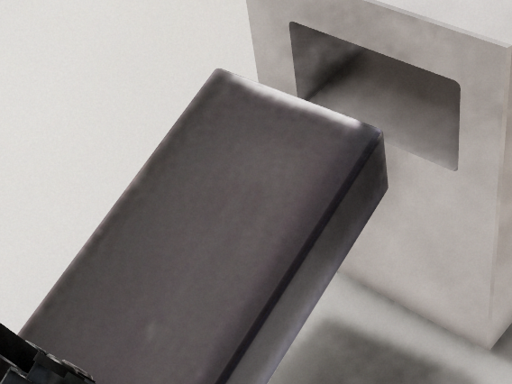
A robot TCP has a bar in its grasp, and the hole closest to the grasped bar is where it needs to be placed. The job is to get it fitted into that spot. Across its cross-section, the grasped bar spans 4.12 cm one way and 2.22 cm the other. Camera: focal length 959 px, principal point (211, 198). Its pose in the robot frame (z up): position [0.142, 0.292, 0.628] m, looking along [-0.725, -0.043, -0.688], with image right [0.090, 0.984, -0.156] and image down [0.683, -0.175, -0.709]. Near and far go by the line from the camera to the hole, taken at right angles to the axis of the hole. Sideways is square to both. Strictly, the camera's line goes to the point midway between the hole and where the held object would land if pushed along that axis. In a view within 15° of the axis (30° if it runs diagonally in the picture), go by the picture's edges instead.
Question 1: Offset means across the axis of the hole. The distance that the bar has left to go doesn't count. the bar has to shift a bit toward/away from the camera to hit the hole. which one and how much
toward, 9.2 mm
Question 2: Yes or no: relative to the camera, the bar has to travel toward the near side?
Yes
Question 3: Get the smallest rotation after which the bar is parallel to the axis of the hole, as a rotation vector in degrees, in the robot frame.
[-9, -8, -6]
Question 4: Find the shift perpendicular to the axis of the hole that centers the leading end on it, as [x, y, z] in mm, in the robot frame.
[7.1, 6.5, 4.2]
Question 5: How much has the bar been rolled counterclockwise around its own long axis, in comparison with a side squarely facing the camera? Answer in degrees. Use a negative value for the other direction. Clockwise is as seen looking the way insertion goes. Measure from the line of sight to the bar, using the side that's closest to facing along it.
+26
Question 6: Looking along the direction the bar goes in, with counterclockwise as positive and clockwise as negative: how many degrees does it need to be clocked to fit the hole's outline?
6°
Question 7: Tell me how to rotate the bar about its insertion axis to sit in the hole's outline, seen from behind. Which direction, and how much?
Counterclockwise, 6 degrees
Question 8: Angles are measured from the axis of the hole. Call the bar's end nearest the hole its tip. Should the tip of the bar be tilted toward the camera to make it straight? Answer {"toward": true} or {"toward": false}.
{"toward": false}
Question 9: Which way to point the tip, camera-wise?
Away from the camera.
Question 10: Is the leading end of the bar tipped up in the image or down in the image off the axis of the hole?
Up
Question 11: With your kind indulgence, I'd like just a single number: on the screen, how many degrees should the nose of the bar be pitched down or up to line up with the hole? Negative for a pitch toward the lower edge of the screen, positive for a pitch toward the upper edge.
-12°
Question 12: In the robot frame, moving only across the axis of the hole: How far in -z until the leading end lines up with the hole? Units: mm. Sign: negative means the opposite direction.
-4.2
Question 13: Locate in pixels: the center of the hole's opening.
(371, 95)
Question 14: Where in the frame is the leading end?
(303, 125)
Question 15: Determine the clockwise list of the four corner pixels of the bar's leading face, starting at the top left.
(215, 63), (385, 127), (390, 187), (234, 123)
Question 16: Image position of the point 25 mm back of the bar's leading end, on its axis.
(243, 214)
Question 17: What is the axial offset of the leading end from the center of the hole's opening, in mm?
12.1
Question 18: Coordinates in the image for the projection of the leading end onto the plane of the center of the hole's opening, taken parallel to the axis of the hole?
(337, 95)
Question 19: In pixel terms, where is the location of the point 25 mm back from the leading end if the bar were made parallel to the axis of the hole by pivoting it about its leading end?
(228, 193)
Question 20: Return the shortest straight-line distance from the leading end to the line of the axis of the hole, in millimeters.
10.4
